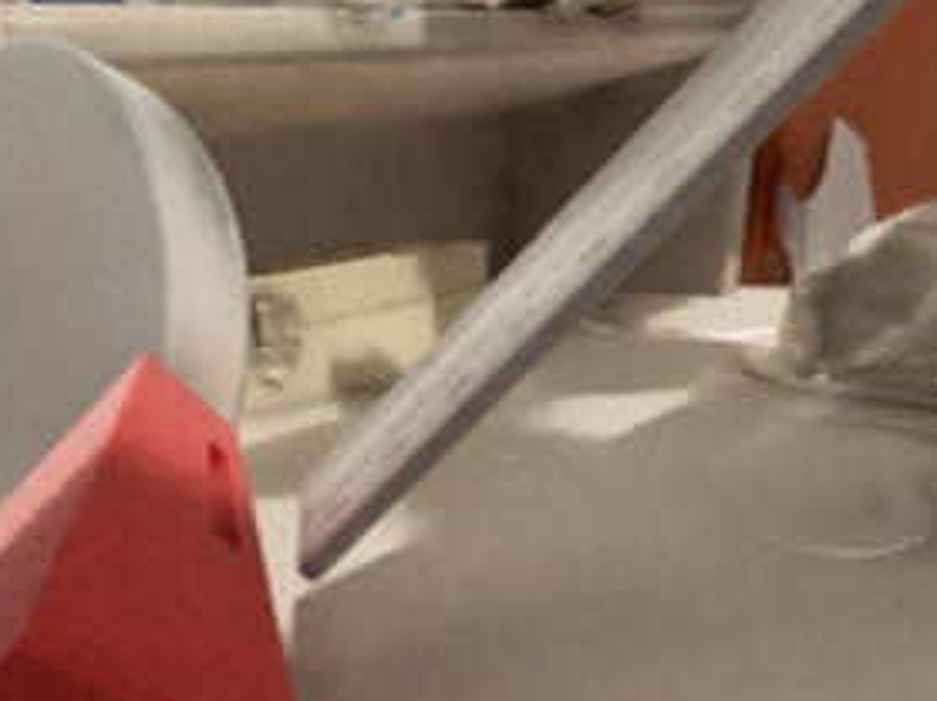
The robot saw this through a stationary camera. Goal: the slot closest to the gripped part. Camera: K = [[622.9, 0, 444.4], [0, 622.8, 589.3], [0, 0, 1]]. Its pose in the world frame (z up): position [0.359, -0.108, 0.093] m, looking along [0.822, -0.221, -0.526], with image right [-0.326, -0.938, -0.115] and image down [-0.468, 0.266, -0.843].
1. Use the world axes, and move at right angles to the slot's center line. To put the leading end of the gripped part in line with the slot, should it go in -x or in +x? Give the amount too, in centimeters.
-x, 0.25 cm
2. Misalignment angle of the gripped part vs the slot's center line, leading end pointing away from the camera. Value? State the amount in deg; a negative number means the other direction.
5
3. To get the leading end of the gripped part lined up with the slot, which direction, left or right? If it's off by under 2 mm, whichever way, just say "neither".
left
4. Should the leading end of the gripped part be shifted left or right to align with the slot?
left
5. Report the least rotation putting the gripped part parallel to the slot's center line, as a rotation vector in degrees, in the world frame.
[3, 3, 4]
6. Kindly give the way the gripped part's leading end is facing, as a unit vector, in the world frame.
[0.08, 0.81, -0.58]
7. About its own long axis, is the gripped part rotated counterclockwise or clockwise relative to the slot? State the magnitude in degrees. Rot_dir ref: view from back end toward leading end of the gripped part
clockwise, 7 deg
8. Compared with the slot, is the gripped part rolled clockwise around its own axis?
yes
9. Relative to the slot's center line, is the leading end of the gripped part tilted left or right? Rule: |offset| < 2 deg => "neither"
neither
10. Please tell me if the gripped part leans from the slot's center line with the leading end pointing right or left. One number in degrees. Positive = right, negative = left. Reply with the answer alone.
1
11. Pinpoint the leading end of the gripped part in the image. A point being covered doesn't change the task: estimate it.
[304, 527]
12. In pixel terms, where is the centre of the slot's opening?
[221, 486]
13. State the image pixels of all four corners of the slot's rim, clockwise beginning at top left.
[208, 439], [227, 455], [240, 553], [213, 532]
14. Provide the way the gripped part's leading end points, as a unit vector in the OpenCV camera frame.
[-0.72, 0.67, 0.19]
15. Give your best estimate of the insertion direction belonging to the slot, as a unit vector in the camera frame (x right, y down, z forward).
[-0.72, 0.68, 0.10]
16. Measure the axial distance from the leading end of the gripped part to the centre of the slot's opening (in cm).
0.21 cm
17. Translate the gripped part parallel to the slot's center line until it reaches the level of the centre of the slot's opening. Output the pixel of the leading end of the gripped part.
[293, 538]
